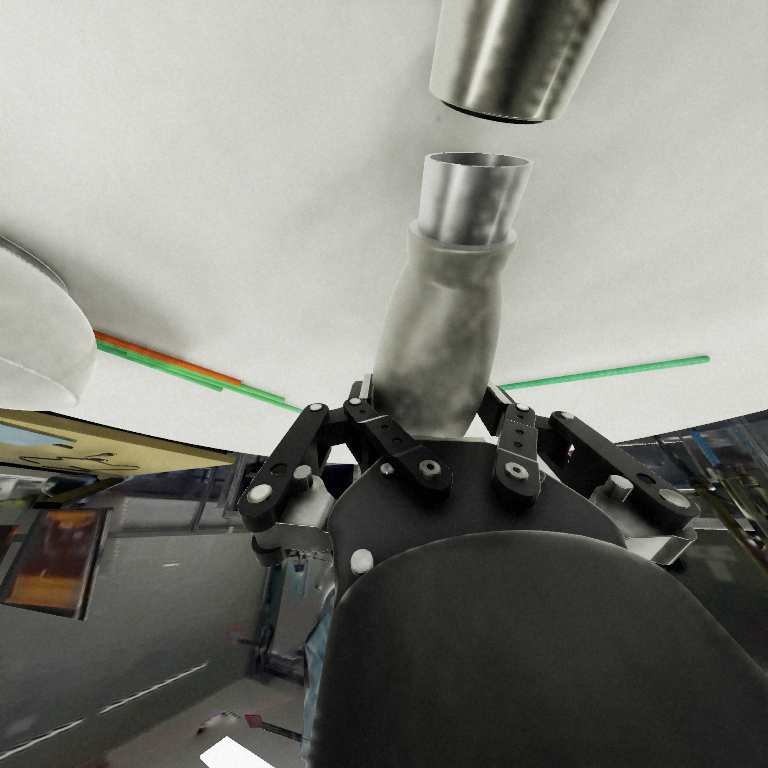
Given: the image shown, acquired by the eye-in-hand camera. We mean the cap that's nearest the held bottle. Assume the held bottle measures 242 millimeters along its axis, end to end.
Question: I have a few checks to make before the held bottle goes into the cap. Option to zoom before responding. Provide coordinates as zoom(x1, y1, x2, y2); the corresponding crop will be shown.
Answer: zoom(260, 50, 670, 460)
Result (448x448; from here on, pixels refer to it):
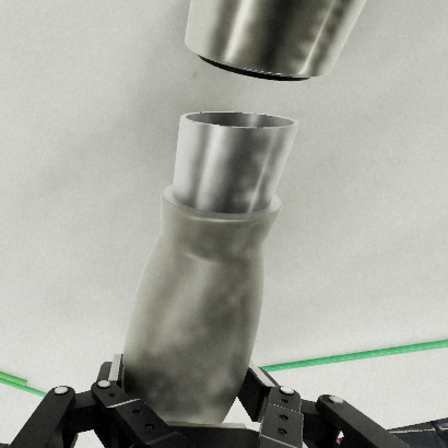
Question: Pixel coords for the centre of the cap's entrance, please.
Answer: (254, 61)
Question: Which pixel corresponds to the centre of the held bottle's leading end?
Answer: (238, 118)
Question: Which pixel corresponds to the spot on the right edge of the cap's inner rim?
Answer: (311, 73)
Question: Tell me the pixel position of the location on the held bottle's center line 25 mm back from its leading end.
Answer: (215, 216)
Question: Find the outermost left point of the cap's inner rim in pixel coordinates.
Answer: (199, 50)
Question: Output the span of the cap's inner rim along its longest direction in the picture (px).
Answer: 115
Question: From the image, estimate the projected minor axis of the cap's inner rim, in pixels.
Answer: 27
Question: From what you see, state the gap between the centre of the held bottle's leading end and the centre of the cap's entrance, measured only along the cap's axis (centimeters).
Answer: 0.70
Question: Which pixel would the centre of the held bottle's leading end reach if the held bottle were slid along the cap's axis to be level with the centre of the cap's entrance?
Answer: (249, 82)
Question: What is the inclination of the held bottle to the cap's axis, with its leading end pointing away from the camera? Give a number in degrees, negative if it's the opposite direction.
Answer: 9
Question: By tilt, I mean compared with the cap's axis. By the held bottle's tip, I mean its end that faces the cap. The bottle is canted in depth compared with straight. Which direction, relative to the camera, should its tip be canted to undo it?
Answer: Toward the camera
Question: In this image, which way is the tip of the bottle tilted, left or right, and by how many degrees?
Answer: Left, 7 degrees
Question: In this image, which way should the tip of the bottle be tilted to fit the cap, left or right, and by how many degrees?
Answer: Right, 7 degrees
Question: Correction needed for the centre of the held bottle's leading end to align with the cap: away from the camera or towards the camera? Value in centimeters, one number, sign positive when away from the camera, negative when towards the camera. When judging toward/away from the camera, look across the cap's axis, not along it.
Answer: 2.27
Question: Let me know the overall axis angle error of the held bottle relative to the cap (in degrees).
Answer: 11
